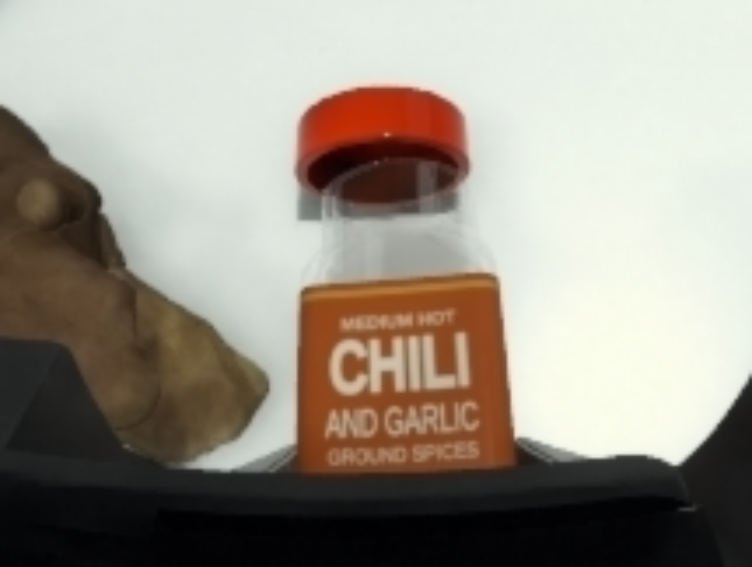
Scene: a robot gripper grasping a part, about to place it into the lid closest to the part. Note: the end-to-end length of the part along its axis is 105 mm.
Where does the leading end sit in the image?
(399, 199)
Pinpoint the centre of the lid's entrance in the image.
(382, 174)
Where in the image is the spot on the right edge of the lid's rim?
(460, 171)
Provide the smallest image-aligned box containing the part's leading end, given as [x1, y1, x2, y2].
[322, 158, 476, 234]
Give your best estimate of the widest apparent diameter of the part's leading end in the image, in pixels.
154 px
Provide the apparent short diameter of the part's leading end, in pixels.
76 px
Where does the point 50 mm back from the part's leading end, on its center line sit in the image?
(407, 396)
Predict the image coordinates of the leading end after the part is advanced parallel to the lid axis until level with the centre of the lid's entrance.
(398, 174)
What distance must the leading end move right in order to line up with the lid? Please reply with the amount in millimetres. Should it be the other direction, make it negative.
-4
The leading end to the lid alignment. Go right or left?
Left
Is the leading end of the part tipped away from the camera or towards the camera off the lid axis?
Away
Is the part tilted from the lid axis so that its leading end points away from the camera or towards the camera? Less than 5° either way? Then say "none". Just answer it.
Away
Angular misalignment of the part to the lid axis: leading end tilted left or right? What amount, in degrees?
Left, 1°
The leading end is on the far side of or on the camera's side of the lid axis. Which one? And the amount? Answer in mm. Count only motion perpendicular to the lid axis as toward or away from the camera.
Unclear from this view: somewhere between 2 mm to the camera's side and 8 mm to the far side. I'd look again from closer, or from another side.
